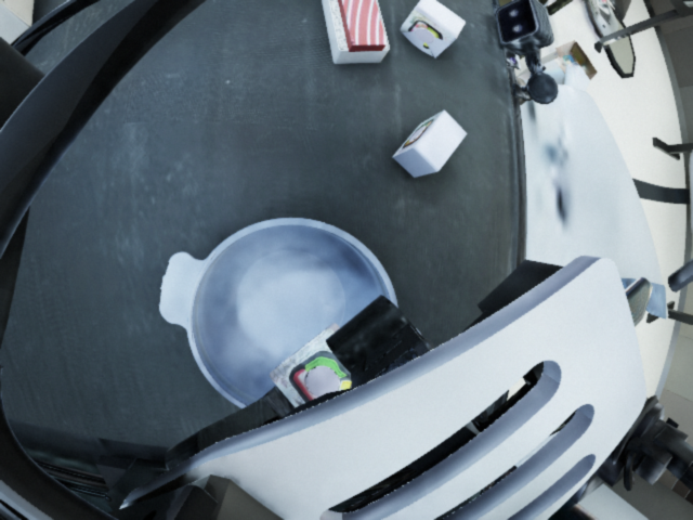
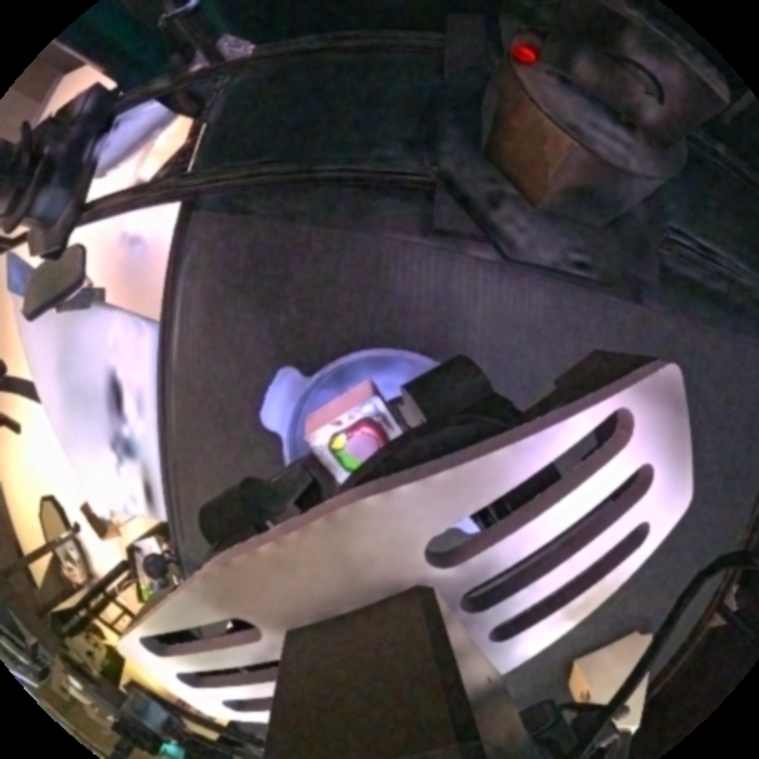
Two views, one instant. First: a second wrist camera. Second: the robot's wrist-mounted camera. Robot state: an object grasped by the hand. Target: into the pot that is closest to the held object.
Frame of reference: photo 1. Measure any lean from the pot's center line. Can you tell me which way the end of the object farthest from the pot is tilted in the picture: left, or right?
Left

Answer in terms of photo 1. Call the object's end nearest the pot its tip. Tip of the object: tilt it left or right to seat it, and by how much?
Left by 13°

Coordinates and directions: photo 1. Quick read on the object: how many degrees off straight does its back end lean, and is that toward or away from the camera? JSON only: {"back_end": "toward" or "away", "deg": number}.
{"back_end": "toward", "deg": 16}

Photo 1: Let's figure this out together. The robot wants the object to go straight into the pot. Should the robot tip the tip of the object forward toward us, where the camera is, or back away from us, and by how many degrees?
Forward toward us, 16 degrees.

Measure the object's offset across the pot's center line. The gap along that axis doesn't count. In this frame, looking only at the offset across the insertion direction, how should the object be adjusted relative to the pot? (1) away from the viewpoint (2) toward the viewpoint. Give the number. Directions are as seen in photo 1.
2

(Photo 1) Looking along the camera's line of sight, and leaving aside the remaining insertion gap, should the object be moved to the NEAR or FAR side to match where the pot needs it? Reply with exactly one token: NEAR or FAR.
NEAR

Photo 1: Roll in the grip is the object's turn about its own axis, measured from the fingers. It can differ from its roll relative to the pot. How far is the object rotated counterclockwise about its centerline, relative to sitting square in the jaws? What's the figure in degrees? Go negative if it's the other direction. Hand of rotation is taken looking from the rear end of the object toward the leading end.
1
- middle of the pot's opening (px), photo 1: (294, 330)
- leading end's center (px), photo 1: (328, 369)
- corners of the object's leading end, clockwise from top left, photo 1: (280, 363), (334, 321), (378, 374), (323, 414)
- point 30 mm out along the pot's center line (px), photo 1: (297, 354)
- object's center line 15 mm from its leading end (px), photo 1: (324, 377)
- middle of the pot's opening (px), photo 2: (385, 458)
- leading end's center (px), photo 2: (356, 424)
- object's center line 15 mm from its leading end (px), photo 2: (359, 439)
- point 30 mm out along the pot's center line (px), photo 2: (381, 478)
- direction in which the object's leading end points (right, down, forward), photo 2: [-0.16, -0.34, 0.93]
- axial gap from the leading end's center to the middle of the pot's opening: 1.11 cm
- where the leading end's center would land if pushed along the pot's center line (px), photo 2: (359, 420)
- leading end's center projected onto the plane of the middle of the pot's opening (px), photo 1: (325, 360)
